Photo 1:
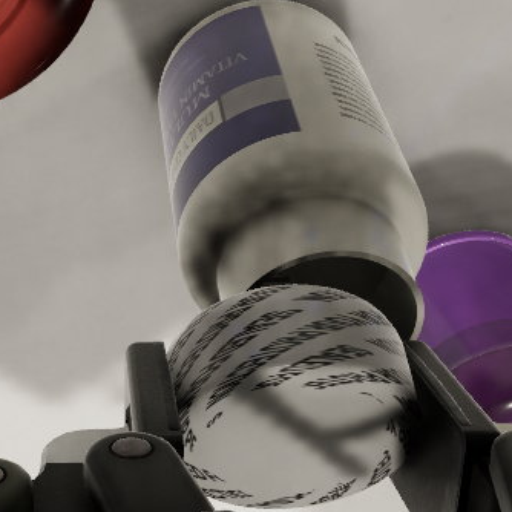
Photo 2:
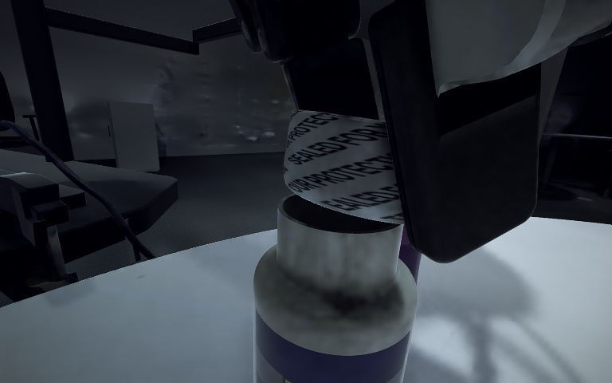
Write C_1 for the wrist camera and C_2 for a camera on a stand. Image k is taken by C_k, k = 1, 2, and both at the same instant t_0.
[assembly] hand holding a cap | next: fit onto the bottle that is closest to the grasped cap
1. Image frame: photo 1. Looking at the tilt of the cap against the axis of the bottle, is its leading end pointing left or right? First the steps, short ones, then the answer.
Leading end at (279, 362)
10 mm back along its center line: (287, 411)
If it were straight, that would be at (289, 407)
The difference has a component of 3.0 px left
At about 6.36 px/mm, that's 3.0 / 6.36 = 0.5 mm
Its rear end leans asin(0.5 / 10) = 3° that way, so its leading end points right
Final answer: right
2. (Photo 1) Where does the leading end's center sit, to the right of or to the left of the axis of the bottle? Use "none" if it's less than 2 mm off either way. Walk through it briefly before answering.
Leading end at (279, 362), bottle at (325, 327)
Gap along the axis ≈ 6.5 mm
Pushed straight on, it lands at (273, 335)
Its miss has a component of 52.4 px left
Scale that way ≈ 5.94 px/mm
Offset = 52.4 / 5.94 = 8.8 mm
Final answer: left
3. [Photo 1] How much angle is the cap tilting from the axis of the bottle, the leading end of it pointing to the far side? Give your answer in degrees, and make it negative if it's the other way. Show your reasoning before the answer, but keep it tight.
Leading end at (279, 362)
10 mm back along its center line: (287, 411)
If it were straight, that would be at (289, 407)
The difference has a component of 4.0 px to the far side
At about 4.21 px/mm, that's 4.0 / 4.21 = 1.0 mm
Its rear end leans asin(1.0 / 10) = 6° that way, so its leading end points to the near side
Final answer: -6
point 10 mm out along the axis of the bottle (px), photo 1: (337, 369)
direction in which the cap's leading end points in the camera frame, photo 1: [-0.03, -0.72, 0.69]
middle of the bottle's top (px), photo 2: (339, 206)
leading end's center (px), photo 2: (364, 192)
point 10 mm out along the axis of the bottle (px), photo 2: (342, 170)
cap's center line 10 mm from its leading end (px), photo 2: (373, 151)
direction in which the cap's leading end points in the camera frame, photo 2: [-0.15, 0.95, 0.26]
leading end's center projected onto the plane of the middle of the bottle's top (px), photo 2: (361, 218)
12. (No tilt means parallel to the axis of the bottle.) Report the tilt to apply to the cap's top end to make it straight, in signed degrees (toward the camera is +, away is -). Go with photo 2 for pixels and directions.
+2°
